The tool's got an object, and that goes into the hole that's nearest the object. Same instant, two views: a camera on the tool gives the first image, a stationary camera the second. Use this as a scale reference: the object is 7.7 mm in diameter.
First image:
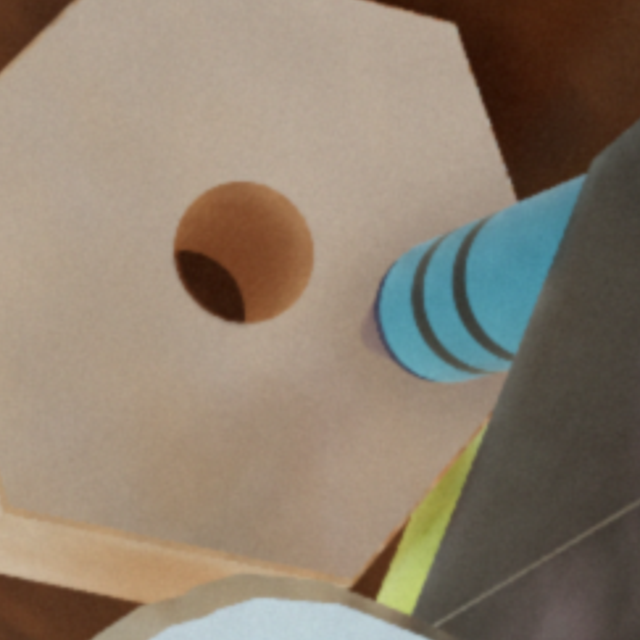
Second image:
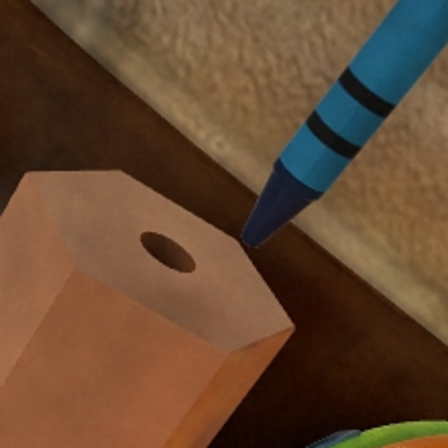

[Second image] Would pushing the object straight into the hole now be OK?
Not yet. Tilt the object's back end 3° to the left and 4° away from the viewer, pivoting on its leading end. Shift the object 8.1 mm to the left and 3.8 mm away from the viewer. Then guide it straight in.
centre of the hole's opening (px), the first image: (244, 251)
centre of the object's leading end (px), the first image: (380, 332)
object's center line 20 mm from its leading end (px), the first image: (495, 294)
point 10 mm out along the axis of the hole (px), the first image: (280, 215)
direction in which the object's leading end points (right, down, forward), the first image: [-0.32, 0.20, 0.93]
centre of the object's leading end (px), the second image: (247, 243)
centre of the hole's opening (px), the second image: (168, 252)
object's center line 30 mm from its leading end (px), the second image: (392, 60)
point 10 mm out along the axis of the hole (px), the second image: (206, 194)
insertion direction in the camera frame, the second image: [-0.56, 0.74, 0.37]
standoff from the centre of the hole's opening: 9.0 mm
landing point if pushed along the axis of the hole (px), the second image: (211, 294)
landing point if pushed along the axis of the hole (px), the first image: (342, 358)
